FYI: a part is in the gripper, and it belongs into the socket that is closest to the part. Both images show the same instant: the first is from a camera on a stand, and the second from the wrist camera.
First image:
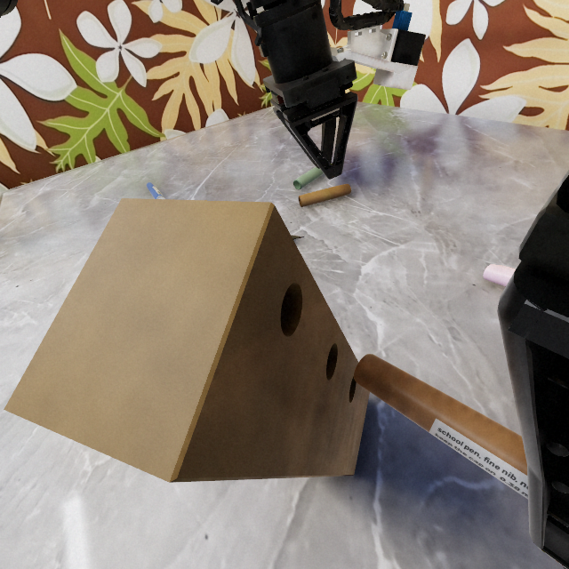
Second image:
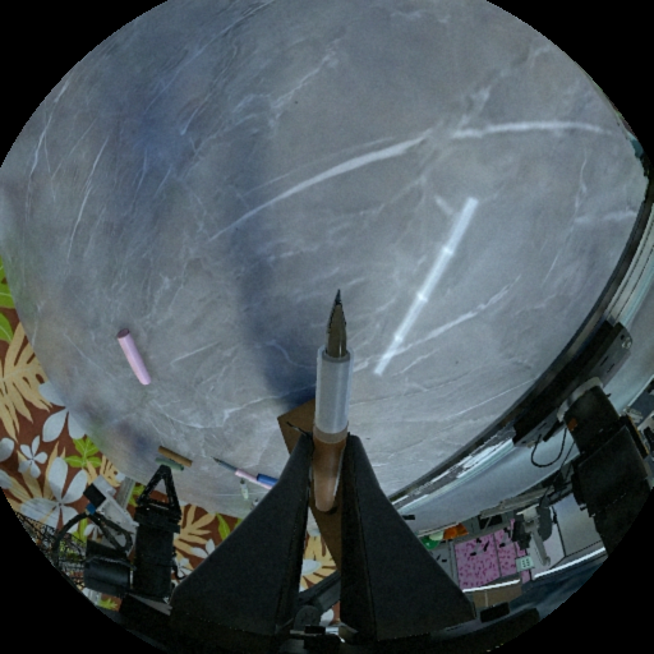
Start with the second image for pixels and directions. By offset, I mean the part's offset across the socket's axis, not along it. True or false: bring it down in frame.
False
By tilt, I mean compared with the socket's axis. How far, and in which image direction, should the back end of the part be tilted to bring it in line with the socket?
20° to the left
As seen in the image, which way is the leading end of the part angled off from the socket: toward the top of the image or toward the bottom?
bottom
